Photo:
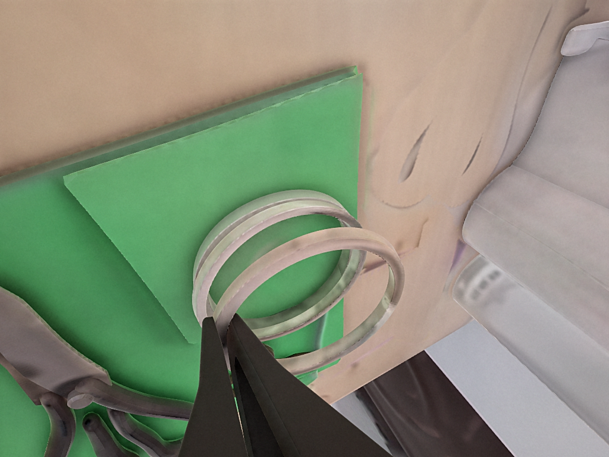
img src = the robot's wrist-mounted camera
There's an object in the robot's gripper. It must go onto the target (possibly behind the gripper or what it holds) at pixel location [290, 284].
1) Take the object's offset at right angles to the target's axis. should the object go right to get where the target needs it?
no

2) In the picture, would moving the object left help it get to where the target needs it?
Yes

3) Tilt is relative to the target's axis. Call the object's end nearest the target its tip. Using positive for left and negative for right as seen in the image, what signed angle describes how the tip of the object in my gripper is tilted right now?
-5°

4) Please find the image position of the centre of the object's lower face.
(313, 307)

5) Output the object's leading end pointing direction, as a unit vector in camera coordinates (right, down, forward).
[-0.37, -0.60, 0.70]

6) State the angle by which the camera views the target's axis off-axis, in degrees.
52°

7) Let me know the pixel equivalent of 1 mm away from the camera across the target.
1.3

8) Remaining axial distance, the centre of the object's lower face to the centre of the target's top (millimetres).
17.3 mm

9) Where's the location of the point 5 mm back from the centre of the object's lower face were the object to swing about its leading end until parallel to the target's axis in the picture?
(319, 315)

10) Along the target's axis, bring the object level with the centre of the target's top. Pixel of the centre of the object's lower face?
(296, 280)
